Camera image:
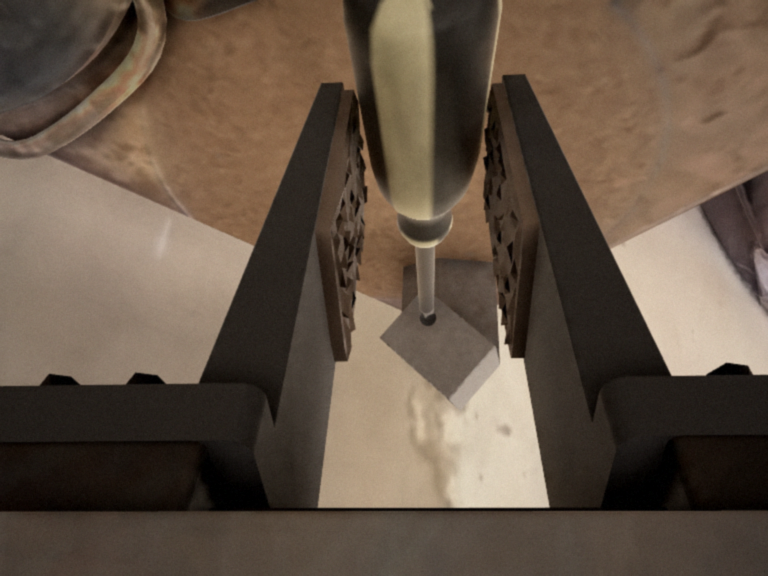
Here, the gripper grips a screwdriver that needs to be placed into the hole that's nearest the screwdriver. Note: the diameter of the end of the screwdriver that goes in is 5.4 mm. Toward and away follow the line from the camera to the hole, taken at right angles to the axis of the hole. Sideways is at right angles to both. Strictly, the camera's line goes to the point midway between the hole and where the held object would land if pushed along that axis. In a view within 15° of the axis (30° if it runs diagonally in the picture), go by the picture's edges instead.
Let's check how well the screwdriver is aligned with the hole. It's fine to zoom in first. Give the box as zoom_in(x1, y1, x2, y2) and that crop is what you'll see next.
zoom_in(370, 250, 470, 350)
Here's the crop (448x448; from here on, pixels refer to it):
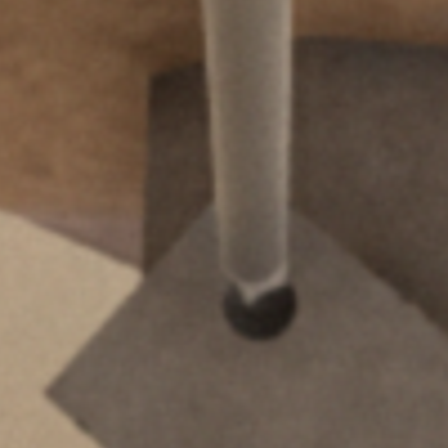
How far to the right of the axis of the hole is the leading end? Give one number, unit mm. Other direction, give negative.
0
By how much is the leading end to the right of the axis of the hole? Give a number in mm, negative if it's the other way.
0
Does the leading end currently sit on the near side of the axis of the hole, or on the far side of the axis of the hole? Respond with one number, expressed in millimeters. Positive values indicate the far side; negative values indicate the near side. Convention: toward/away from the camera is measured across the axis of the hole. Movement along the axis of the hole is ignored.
-1
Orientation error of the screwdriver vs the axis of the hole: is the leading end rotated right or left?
Left
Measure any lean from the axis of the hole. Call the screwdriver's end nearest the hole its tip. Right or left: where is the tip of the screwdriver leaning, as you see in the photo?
left
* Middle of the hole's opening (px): [259, 304]
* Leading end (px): [254, 291]
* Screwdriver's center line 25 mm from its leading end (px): [252, 215]
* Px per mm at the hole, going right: 11.4
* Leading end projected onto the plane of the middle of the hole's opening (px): [264, 308]
